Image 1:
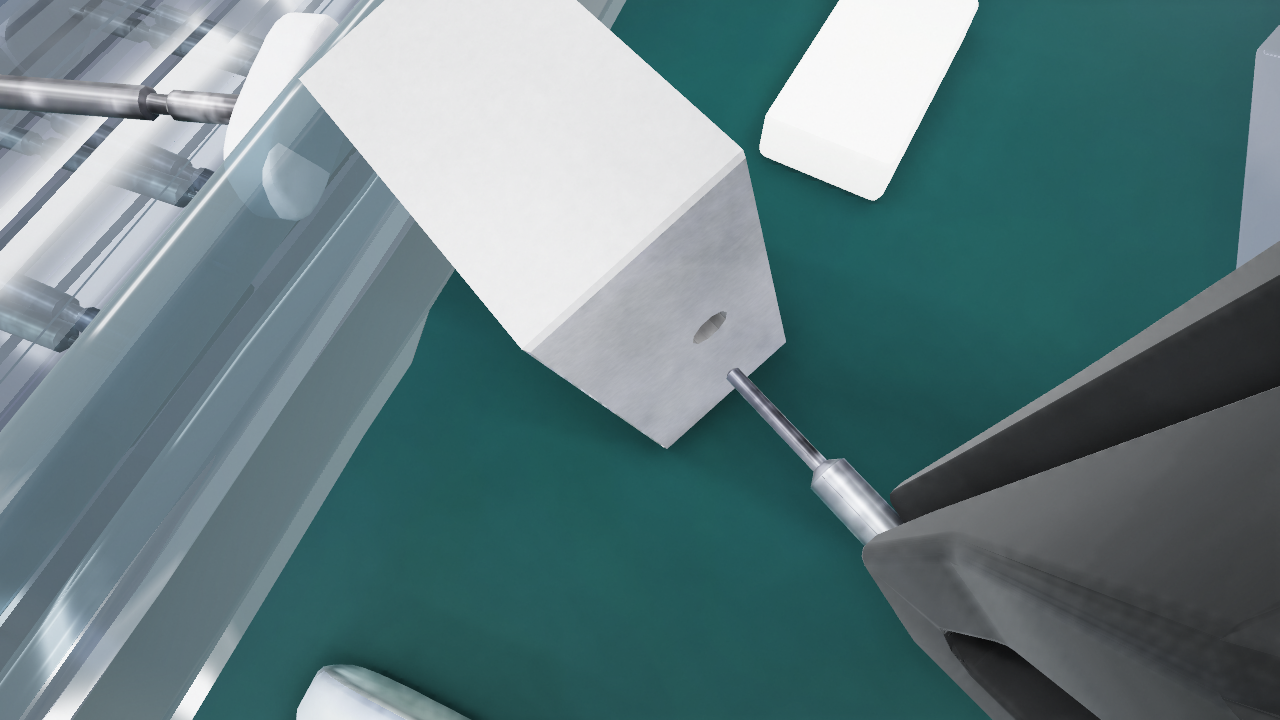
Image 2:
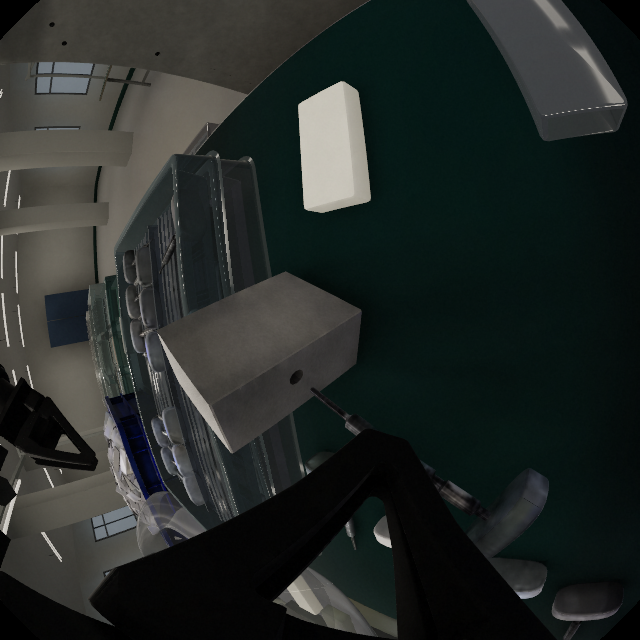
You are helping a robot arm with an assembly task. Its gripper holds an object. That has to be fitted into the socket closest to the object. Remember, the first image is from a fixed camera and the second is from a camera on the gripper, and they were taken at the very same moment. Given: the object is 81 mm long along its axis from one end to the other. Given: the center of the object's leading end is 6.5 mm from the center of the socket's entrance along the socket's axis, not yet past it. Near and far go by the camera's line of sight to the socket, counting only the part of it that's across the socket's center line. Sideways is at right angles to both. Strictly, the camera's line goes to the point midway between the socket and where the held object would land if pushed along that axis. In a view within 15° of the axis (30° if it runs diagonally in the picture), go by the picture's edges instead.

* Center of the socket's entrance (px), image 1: [709, 327]
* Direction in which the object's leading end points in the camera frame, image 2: [-0.69, -0.43, 0.58]
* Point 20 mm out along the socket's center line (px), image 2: [337, 408]
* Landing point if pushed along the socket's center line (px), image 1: [700, 339]
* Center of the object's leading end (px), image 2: [311, 389]
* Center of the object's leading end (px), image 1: [730, 371]
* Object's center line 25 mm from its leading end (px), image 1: [859, 507]
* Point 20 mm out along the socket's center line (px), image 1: [808, 430]
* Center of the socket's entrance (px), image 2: [296, 377]
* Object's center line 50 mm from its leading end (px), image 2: [428, 476]
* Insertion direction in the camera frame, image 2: [-0.70, -0.42, 0.57]
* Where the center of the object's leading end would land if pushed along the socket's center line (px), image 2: [299, 379]
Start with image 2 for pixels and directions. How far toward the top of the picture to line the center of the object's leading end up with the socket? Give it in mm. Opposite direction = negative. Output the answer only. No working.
0.0
